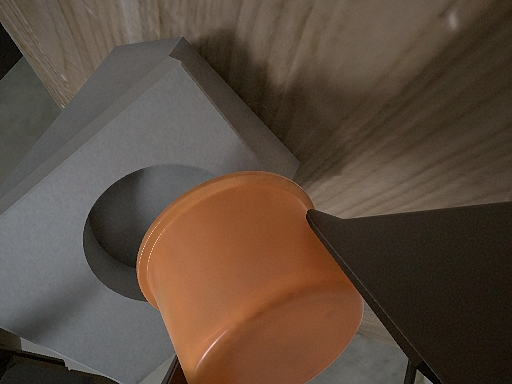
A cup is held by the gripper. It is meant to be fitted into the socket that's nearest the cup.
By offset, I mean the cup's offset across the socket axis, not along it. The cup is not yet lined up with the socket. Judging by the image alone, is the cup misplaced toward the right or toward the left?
Toward the right

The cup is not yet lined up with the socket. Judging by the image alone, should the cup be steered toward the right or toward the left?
Toward the left

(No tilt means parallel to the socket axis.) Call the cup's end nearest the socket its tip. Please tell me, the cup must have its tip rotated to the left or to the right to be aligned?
To the right.

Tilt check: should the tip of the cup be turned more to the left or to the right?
right

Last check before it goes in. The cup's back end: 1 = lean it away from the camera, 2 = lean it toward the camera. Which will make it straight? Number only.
2

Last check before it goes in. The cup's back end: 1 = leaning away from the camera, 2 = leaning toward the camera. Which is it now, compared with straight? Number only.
1

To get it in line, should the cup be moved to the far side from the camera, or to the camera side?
To the far side from the camera, 6 mm.
